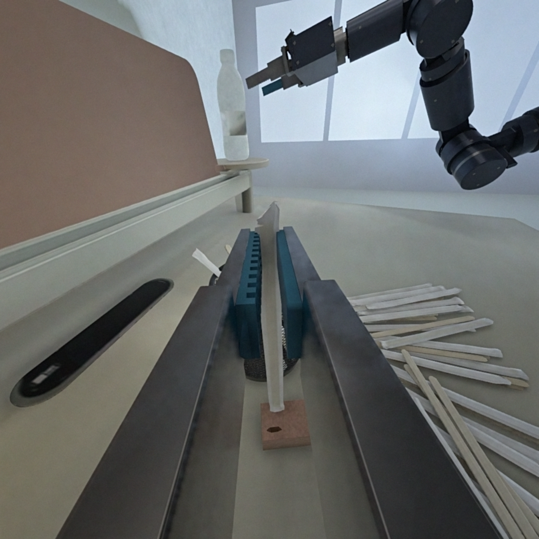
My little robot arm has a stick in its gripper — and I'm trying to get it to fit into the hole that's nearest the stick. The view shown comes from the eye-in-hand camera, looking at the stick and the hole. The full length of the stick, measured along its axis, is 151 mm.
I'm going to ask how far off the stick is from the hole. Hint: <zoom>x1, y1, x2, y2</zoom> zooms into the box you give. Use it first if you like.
<zoom>230, 360, 330, 460</zoom>
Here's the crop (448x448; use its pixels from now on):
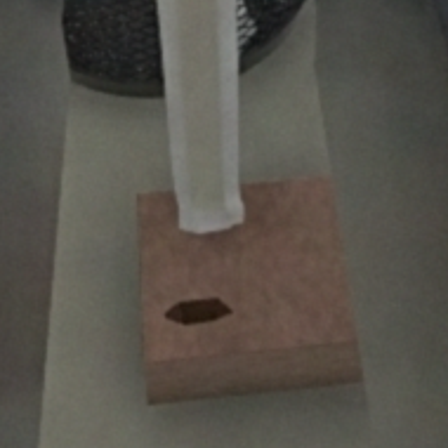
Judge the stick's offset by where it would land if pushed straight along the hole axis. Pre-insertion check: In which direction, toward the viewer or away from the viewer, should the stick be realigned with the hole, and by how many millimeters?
Toward the viewer, 5 mm
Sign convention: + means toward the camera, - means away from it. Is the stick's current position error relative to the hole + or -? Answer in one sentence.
The error is -.
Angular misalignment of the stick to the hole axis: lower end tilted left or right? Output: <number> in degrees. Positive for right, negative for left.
1
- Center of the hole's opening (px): (198, 311)
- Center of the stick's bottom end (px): (211, 224)
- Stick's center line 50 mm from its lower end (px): (201, 44)
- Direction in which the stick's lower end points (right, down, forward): [0.04, 0.84, 0.54]
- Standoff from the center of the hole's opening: 17 mm
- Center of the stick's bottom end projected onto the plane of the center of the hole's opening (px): (212, 274)
